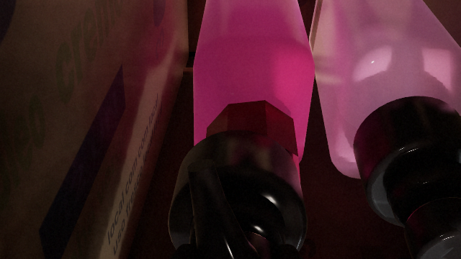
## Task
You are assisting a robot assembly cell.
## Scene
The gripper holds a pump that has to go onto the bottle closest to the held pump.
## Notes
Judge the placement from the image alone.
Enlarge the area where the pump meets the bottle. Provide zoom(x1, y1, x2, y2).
zoom(100, 9, 350, 259)
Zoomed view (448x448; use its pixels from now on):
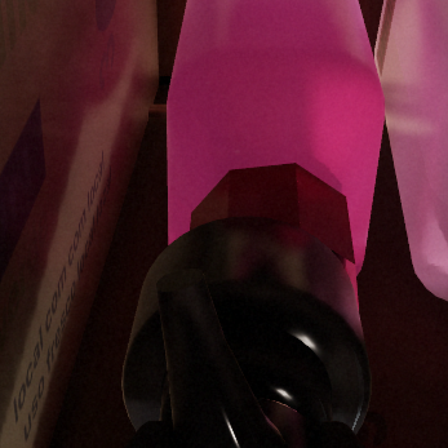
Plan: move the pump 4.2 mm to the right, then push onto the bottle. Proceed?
Not yet. Tilt the pump's rear end 12 degrees further from the camera, pivoting on its leading end. Then make that move, and slide it straight on.
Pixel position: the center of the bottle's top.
[273, 299]
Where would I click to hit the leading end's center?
[247, 316]
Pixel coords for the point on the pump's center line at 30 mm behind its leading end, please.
[245, 430]
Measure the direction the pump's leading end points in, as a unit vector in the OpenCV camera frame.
[0.02, -0.40, 0.92]
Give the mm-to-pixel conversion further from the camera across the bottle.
4.6
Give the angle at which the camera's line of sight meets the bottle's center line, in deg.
41 degrees
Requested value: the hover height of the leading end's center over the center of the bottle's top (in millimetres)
3.9 mm
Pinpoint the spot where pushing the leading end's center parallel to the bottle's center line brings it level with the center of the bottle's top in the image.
[247, 300]
